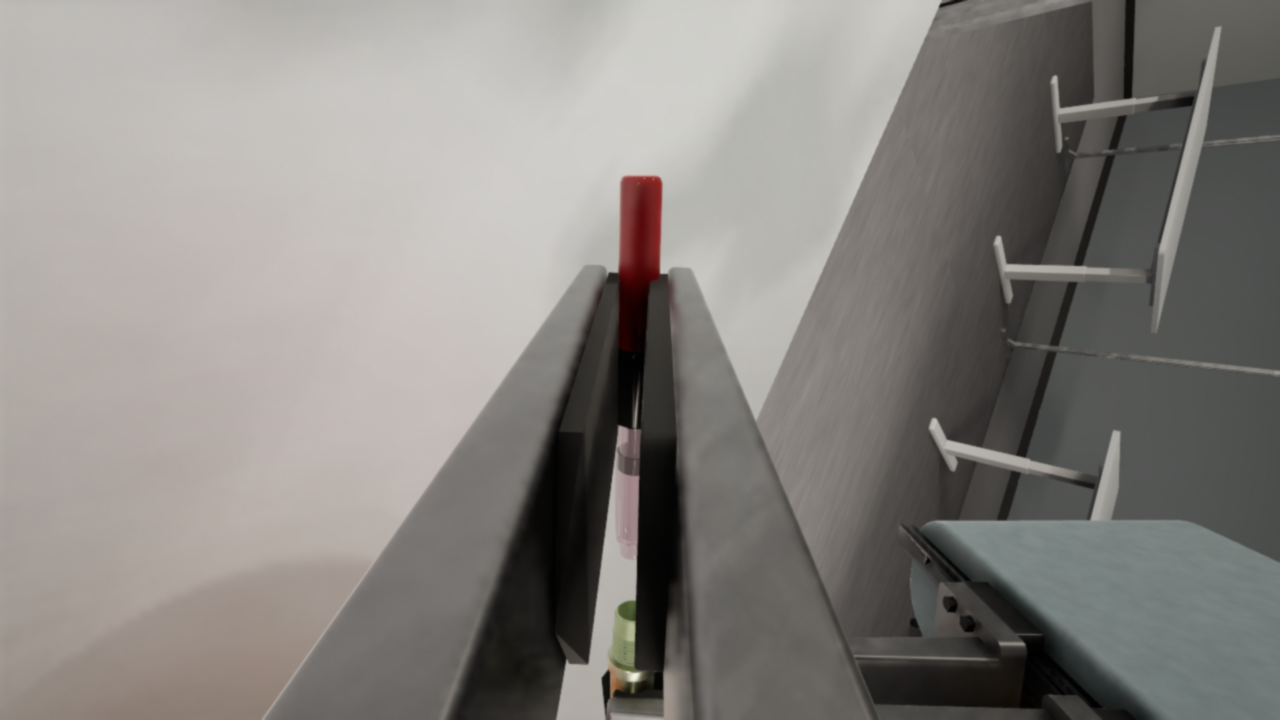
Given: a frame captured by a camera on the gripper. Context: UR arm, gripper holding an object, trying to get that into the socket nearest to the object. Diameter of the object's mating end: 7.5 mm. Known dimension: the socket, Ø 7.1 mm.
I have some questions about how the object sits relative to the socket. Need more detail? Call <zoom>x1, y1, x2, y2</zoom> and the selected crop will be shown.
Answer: <zoom>430, 350, 800, 720</zoom>
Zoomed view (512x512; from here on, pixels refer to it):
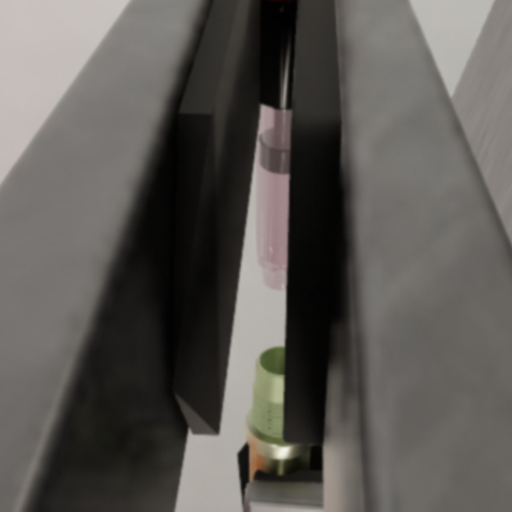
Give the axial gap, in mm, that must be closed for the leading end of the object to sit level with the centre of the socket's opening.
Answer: 17 mm
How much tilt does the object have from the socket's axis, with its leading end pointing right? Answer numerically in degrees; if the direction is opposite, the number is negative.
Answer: 0
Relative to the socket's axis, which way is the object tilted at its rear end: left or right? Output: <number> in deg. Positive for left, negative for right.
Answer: 0
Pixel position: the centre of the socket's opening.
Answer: (282, 360)
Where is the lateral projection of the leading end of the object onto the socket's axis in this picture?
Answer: (285, 257)
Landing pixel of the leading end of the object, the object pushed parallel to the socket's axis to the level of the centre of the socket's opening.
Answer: (277, 385)
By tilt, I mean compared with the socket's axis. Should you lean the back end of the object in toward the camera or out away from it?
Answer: away
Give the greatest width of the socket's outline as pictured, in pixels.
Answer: 46 px
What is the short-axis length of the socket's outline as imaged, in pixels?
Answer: 28 px
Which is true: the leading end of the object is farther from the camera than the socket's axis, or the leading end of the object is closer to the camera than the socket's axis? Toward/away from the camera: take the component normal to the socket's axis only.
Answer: Closer
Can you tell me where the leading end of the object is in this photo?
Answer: (280, 276)
